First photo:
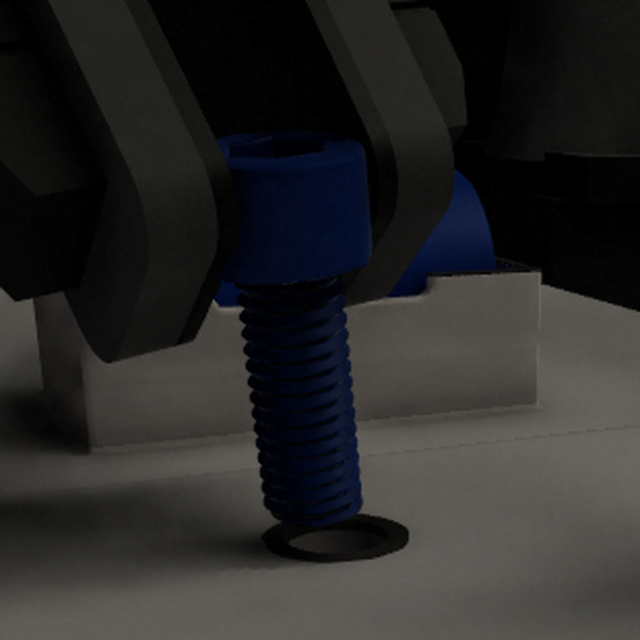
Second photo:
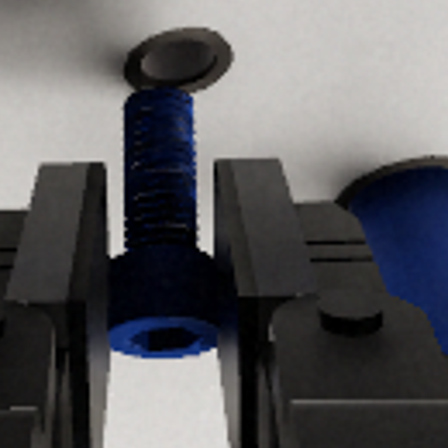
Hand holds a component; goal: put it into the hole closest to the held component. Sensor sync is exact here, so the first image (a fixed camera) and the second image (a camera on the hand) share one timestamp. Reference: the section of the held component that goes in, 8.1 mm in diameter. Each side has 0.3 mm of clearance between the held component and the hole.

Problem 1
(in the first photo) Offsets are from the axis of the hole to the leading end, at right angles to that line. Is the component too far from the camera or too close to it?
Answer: Too close to the camera, by 2.8 mm.
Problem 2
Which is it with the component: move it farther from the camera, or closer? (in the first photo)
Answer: Move it farther from the camera, 2.8 mm.
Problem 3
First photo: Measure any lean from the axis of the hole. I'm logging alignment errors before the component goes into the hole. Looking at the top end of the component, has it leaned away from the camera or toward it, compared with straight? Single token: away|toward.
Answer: toward
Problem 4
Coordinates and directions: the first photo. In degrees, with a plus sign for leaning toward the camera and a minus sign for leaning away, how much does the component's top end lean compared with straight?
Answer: +9°
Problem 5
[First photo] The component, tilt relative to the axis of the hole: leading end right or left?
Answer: right
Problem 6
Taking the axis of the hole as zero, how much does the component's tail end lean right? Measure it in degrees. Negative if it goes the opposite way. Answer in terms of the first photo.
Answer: -3
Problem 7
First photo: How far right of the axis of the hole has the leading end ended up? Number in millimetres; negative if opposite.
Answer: -1.8
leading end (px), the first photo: (313, 504)
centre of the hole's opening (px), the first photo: (336, 536)
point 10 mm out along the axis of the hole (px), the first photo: (333, 422)
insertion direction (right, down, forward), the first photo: [-0.02, 0.93, 0.37]
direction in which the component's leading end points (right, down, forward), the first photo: [0.02, 0.86, 0.52]
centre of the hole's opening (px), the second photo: (178, 63)
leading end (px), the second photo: (158, 101)
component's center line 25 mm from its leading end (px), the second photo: (163, 308)
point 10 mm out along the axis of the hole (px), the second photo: (192, 135)
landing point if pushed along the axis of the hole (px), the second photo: (153, 75)
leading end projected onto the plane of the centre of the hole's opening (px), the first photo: (315, 547)
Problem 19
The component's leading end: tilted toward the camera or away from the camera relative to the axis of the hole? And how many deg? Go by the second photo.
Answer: toward, 5°
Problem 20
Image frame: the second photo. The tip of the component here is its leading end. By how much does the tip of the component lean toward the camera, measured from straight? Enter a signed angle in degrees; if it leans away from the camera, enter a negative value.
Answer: 5°
